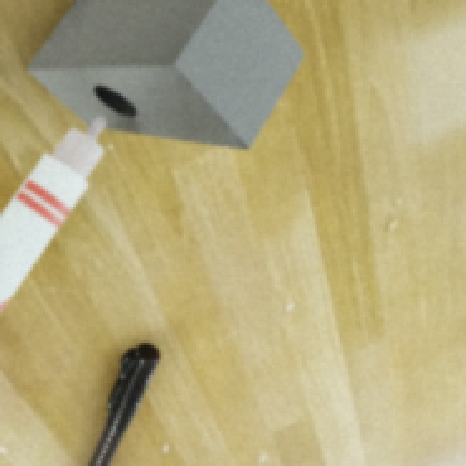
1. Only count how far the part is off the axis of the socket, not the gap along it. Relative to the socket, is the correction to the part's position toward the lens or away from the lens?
Toward the lens
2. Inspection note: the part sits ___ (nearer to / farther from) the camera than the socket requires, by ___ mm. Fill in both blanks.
Farther from, 3.1 mm
